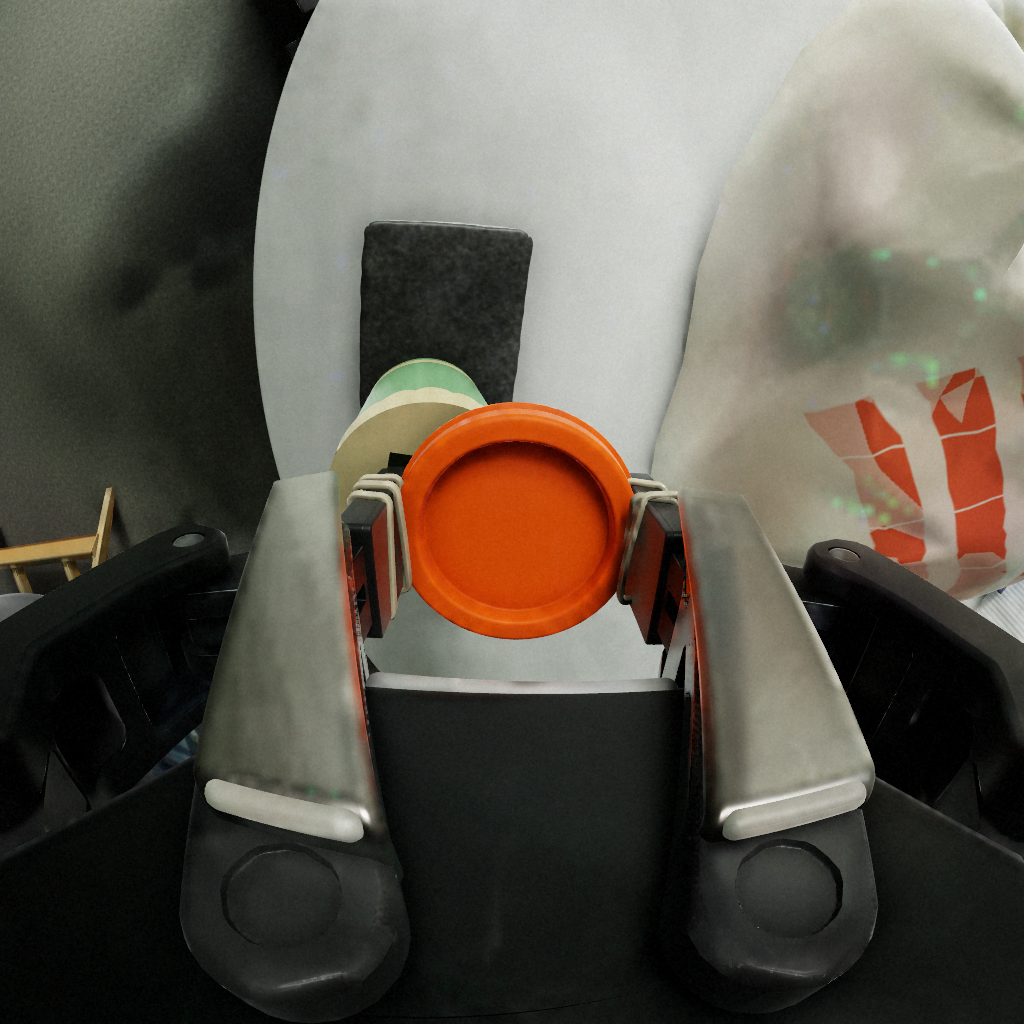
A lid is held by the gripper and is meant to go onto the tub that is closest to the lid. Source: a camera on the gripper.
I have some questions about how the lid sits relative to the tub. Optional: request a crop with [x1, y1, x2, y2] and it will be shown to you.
[230, 250, 760, 780]
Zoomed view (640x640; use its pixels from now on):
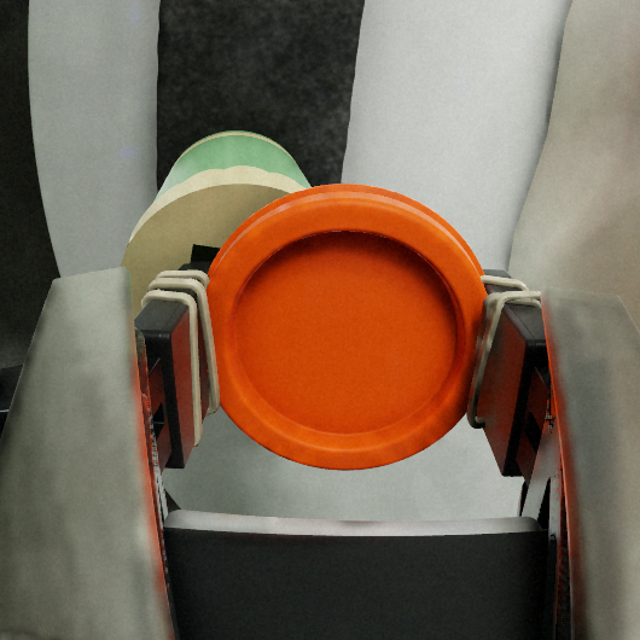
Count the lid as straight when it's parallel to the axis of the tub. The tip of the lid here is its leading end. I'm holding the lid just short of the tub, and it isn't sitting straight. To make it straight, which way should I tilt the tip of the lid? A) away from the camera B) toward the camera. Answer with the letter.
B
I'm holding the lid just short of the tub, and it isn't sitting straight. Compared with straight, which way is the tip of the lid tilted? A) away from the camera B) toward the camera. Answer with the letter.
A
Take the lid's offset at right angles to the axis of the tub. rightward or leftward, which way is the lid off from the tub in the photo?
rightward
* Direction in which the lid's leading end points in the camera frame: [0.01, -0.36, 0.93]
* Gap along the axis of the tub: 12.2 mm
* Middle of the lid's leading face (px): x=345, y=331
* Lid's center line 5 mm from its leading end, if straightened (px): x=350, y=348
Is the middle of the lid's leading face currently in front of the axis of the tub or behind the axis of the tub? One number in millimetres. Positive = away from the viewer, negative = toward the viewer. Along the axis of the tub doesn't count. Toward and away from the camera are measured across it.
2.3
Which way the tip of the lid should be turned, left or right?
It should be turned to the left.
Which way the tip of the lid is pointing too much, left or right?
It points too much to the right.
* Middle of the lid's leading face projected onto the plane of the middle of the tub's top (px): x=335, y=294
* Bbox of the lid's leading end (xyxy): [200, 183, 492, 455]
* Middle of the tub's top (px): x=238, y=299
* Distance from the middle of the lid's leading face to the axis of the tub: 18.4 mm
